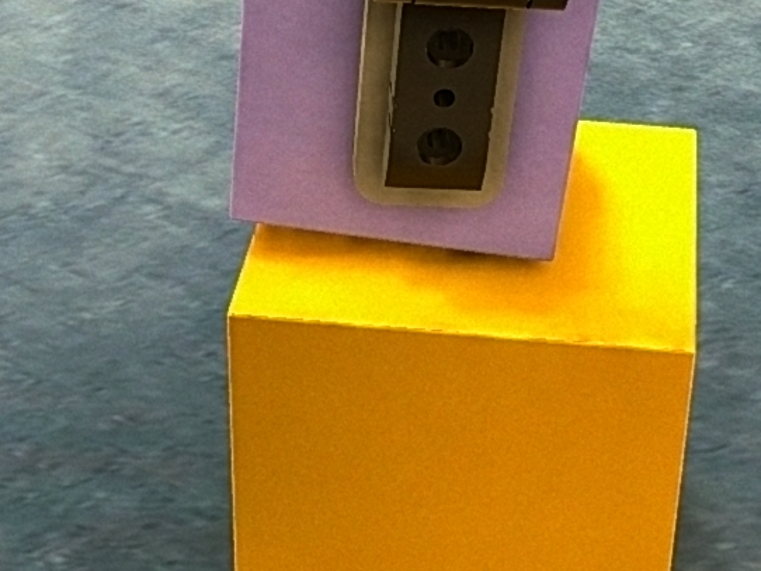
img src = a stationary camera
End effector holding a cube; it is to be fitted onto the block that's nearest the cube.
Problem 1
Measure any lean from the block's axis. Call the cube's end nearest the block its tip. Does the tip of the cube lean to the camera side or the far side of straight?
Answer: It leans to the far side, by 3°.
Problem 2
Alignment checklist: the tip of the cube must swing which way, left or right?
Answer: right
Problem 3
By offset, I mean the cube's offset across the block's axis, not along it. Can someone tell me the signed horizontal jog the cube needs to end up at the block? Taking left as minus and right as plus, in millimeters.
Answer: +12.5 mm
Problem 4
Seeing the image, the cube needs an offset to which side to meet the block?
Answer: The right
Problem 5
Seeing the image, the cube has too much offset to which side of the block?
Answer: The left
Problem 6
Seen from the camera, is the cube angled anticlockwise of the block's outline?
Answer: Yes
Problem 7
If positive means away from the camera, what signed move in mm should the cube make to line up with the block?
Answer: -7.9 mm
